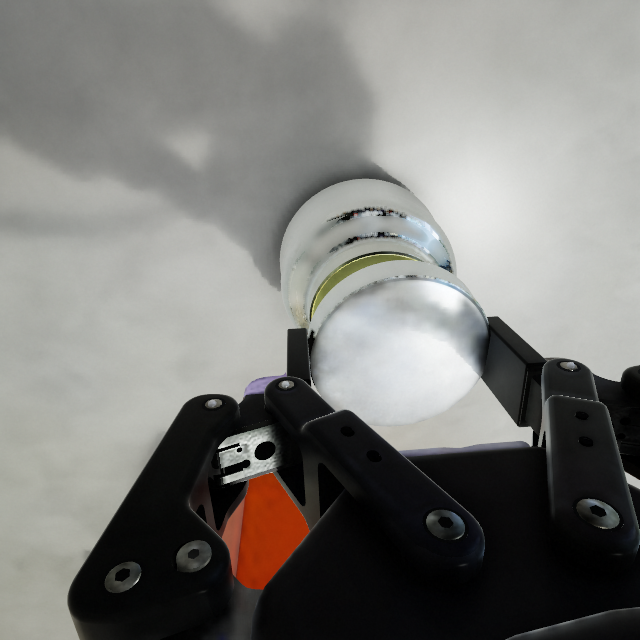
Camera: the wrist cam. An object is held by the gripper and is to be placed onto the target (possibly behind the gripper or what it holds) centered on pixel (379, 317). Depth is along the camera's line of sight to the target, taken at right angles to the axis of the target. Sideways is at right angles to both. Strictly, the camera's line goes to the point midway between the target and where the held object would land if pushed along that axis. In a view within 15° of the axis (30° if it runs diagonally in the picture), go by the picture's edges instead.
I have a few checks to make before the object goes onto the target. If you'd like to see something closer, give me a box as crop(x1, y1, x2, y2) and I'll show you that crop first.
crop(230, 170, 530, 470)
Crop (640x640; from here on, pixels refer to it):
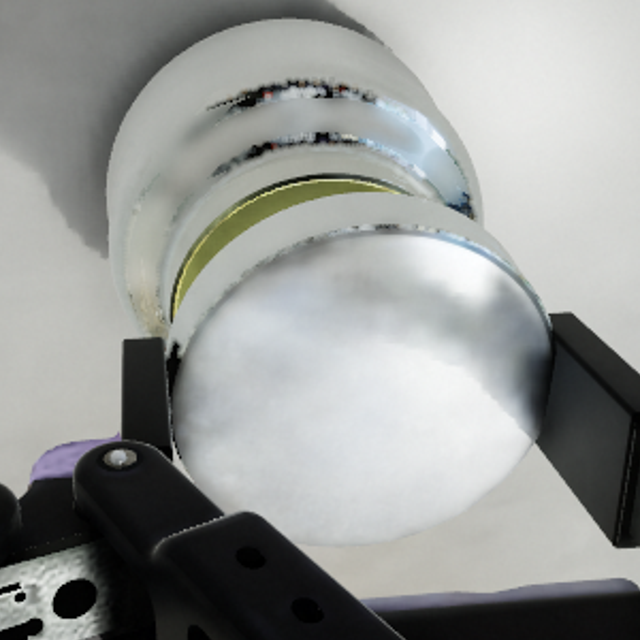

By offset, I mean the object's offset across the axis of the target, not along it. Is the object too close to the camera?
Yes.

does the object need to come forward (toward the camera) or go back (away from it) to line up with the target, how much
back, 2.3 mm

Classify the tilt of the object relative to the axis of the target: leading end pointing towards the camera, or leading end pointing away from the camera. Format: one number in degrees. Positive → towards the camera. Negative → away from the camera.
-1

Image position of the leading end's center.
(348, 361)

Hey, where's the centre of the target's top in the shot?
(319, 313)

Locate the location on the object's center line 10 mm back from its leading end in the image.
(361, 395)

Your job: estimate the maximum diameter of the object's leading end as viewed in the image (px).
374 px

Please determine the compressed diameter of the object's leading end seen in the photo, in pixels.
304 px

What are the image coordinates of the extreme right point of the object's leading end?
(530, 300)

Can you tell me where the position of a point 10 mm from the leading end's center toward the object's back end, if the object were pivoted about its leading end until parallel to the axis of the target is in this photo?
(361, 396)

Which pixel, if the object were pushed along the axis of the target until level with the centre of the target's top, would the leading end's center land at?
(326, 300)
